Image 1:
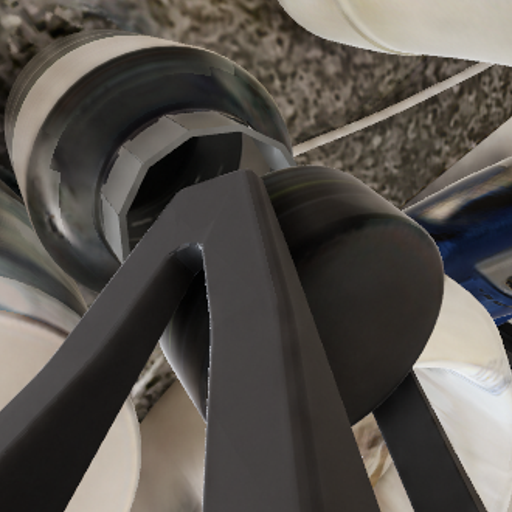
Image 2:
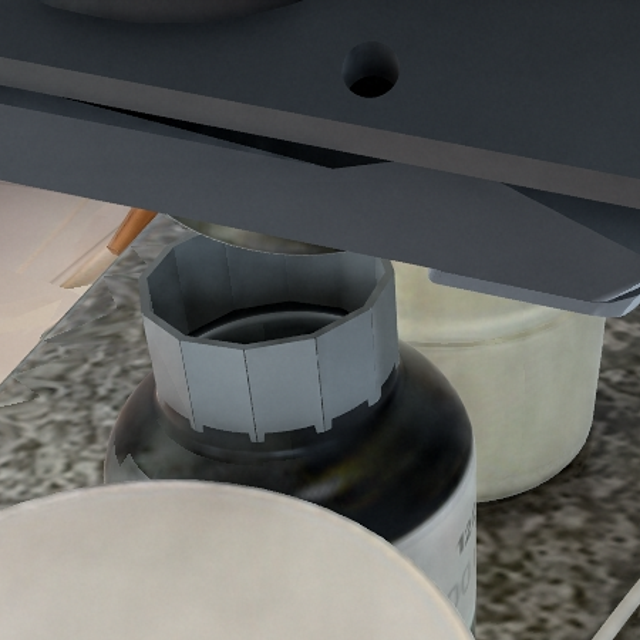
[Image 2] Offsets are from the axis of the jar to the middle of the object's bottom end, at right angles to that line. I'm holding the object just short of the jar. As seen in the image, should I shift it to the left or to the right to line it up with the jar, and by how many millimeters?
To the left, 5.4 mm
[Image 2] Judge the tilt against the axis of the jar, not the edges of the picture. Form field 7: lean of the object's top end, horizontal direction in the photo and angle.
Right, 10°
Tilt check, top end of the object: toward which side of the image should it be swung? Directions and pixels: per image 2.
Left
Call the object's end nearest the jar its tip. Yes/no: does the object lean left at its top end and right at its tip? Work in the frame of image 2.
no
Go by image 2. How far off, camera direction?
2.4 mm too close to the camera.
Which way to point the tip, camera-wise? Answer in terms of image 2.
Toward the camera.
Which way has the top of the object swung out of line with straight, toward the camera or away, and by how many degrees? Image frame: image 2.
Toward the camera, 8°
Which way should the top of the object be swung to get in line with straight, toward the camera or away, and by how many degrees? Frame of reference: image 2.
Away from the camera, 8°
